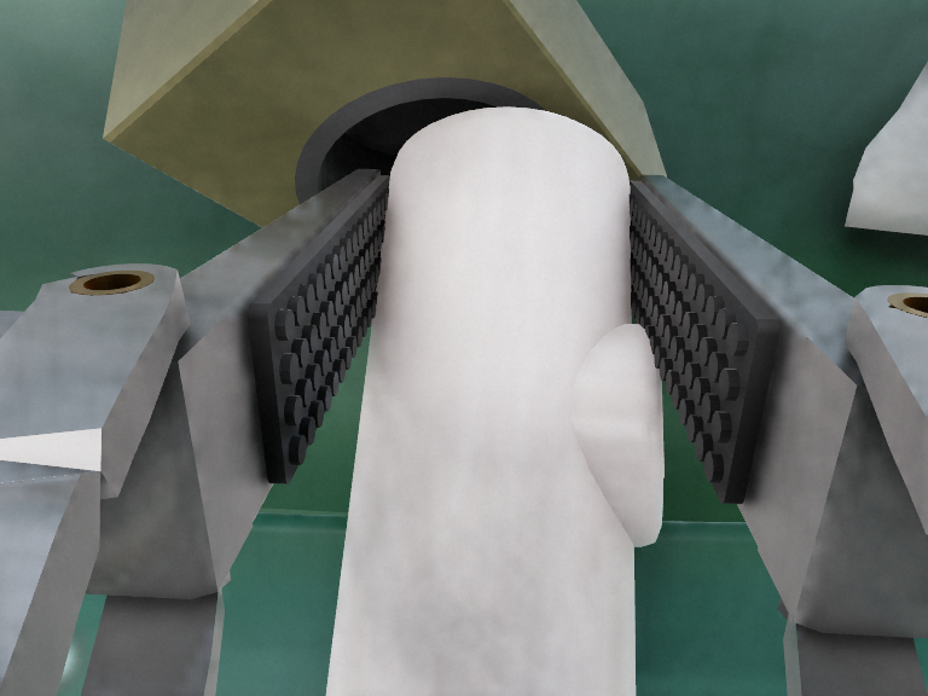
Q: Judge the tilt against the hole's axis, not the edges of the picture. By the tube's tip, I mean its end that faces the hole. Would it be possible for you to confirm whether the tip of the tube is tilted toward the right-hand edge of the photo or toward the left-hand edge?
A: It is tilted toward the right-hand edge.
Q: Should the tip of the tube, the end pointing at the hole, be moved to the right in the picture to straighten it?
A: No
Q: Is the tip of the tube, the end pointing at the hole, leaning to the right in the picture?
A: Yes
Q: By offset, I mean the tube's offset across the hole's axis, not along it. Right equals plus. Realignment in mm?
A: -14.6 mm
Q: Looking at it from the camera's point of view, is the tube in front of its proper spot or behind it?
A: front
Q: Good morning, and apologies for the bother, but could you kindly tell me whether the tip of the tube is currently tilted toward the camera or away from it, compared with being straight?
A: Toward
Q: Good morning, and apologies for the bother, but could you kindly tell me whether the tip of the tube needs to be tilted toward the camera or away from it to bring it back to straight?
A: Away
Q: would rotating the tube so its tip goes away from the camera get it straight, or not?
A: yes
